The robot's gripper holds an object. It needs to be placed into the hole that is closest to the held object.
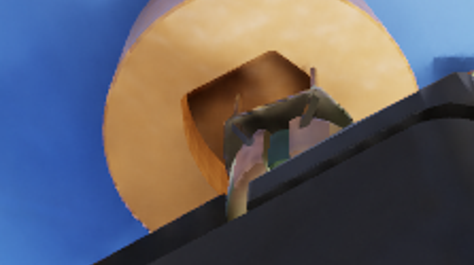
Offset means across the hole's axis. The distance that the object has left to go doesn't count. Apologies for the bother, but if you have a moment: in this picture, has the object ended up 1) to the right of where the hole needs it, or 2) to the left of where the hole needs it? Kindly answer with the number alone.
1

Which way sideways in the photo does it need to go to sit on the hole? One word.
left

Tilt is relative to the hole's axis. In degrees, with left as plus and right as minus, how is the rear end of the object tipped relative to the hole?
+6.3°

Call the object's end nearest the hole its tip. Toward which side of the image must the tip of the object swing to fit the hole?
Left

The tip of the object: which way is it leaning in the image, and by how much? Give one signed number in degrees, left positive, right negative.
-6.3°
